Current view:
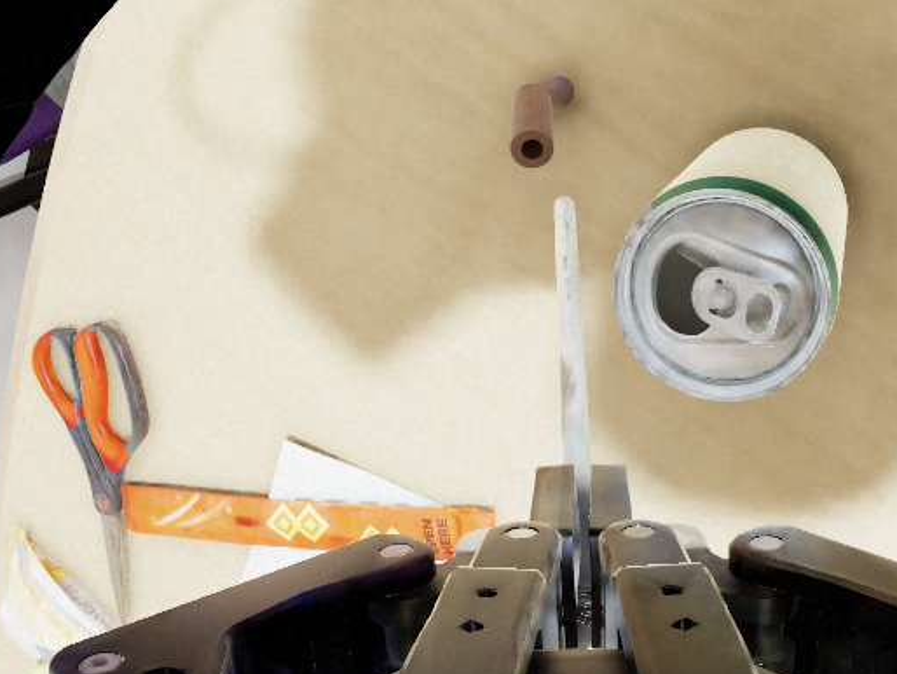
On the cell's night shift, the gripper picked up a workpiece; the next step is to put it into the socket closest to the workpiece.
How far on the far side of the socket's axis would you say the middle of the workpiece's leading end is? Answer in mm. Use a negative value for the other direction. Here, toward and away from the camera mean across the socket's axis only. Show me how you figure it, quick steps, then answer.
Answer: Leading end at [564, 205], socket at [532, 149]
Gap along the axis ≈ 13.6 mm
Pushed straight in, it lands at [563, 182]
Its miss has a component of 34.5 px to the far side
Scale that way ≈ 2.94 px/mm
Offset = 34.5 / 2.94 = 11.7 mm
So: +11.7
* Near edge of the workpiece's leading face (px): [564, 196]
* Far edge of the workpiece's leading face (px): [564, 213]
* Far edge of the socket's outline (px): [532, 159]
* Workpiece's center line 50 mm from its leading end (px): [568, 307]
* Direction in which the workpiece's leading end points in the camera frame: [-0.05, -0.64, 0.77]
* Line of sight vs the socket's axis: 27°
